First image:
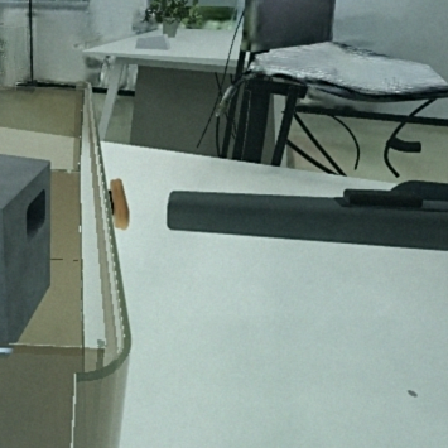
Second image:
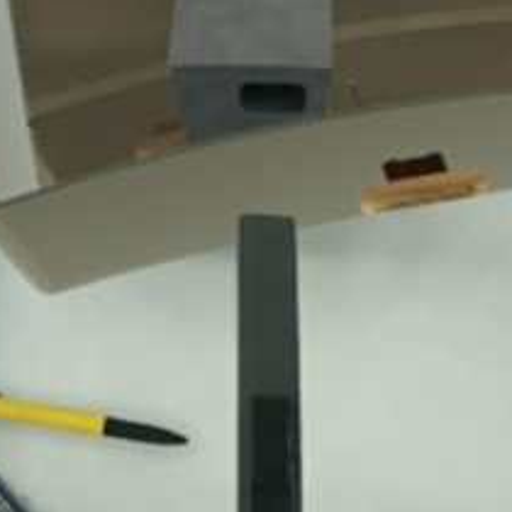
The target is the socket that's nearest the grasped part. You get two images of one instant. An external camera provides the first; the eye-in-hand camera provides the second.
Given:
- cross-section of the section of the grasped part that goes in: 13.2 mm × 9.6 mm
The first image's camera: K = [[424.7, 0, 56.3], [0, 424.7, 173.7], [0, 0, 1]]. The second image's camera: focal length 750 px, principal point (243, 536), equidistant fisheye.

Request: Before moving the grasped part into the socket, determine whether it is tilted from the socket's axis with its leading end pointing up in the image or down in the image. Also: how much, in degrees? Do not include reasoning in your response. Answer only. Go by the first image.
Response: down, 6°

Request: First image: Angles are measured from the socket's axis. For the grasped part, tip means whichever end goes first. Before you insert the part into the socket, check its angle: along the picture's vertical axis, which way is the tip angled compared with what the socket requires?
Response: Down

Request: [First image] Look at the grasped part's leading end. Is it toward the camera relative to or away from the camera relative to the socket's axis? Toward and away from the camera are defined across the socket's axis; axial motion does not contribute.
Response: toward

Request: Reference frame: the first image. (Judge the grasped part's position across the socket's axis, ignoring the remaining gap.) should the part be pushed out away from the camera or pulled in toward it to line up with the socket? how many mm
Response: pushed out away from the camera, 4 mm

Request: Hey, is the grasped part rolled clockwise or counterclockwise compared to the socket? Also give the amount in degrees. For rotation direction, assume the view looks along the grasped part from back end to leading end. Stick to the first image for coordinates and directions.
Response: clockwise, 7°

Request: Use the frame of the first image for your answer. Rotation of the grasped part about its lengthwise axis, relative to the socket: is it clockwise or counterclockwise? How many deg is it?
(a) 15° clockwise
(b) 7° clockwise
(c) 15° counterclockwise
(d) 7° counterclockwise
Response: b

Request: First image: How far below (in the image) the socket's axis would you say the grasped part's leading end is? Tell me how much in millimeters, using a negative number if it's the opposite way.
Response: -8
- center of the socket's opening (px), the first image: (36, 215)
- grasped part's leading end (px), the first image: (166, 209)
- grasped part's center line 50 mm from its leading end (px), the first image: (361, 221)
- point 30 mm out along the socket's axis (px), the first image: (125, 230)
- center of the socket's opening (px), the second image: (272, 98)
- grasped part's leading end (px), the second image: (265, 221)
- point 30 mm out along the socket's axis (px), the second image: (268, 195)
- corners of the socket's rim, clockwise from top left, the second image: (237, 82), (306, 84), (305, 113), (240, 111)
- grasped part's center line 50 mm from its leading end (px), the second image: (267, 431)
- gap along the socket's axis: 42 mm
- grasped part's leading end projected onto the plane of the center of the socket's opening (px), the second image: (272, 77)
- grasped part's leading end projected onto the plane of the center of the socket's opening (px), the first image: (36, 189)
